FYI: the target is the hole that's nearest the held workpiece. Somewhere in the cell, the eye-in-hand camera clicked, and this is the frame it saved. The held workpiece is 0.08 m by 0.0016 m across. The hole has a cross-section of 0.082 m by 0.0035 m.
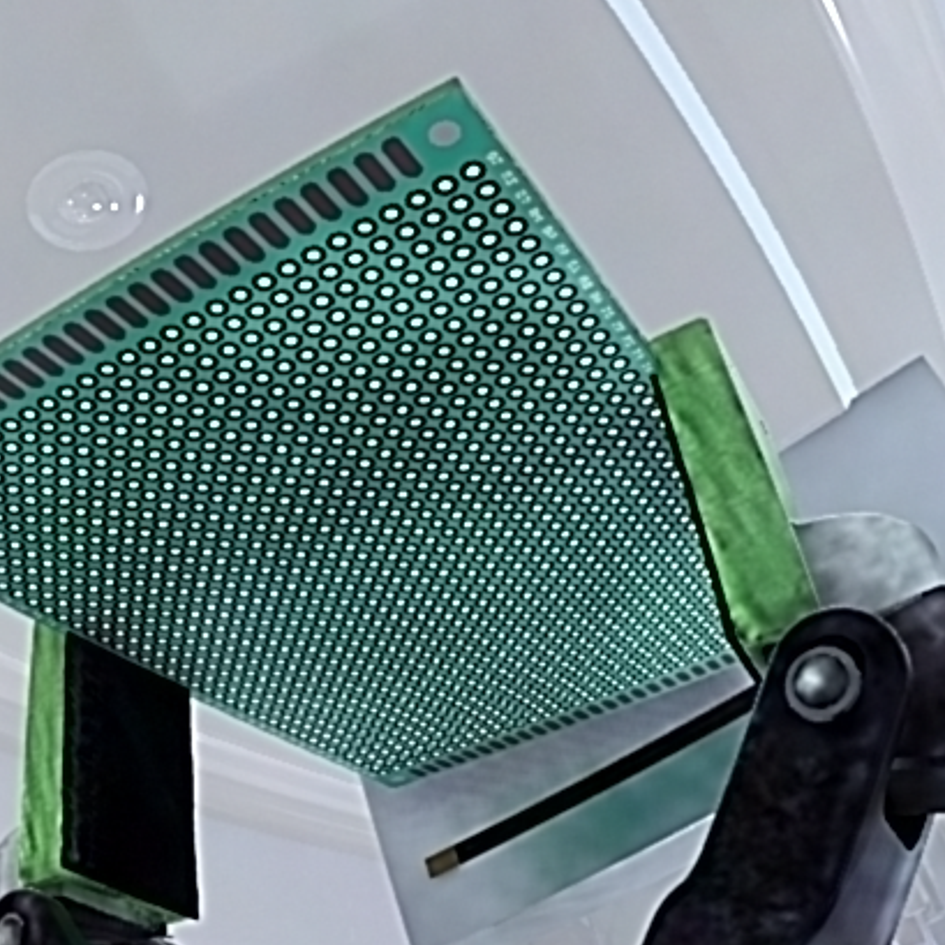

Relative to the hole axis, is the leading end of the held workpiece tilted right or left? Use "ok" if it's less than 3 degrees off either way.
ok
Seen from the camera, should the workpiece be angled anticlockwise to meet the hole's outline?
Yes
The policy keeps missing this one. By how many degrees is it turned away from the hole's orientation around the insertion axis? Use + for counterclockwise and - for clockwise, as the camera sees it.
-9°
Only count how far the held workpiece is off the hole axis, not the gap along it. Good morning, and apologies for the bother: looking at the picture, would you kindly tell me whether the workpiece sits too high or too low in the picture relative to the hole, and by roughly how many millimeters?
Too high, by 5 mm
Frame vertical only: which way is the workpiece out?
Toward the top
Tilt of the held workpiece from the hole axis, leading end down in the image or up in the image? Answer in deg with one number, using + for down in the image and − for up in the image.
0
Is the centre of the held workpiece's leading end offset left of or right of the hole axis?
left
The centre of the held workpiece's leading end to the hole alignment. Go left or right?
right
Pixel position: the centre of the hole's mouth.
[661, 748]
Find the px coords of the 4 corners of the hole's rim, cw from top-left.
[454, 846], [874, 615], [884, 632], [460, 863]
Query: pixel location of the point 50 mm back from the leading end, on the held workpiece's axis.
[451, 604]
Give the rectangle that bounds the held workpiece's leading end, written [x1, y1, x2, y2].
[392, 616, 836, 788]
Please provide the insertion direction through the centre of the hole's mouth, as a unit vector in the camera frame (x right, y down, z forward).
[0.47, 0.46, 0.75]
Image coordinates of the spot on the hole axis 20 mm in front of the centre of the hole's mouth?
[614, 718]
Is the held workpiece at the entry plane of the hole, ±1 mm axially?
no
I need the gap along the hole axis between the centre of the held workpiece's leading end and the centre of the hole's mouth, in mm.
10 mm
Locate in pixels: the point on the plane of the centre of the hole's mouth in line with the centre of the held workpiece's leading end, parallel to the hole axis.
[626, 726]
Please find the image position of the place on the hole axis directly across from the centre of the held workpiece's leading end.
[639, 734]
